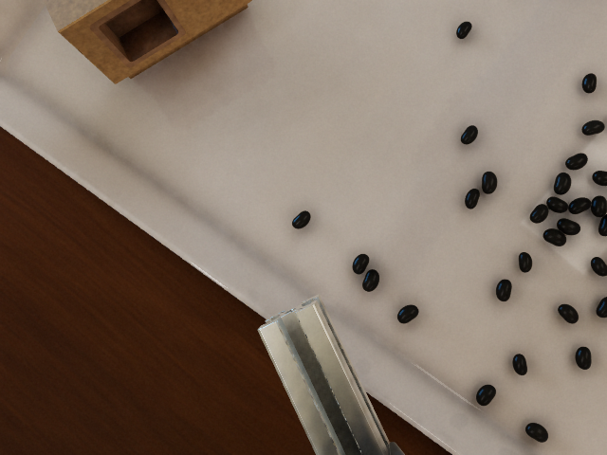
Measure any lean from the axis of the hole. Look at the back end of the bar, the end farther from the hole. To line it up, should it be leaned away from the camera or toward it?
Toward it

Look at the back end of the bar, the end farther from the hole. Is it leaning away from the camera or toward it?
Away

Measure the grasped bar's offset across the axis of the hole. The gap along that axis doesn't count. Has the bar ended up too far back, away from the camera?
Yes

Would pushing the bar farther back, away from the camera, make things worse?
Yes
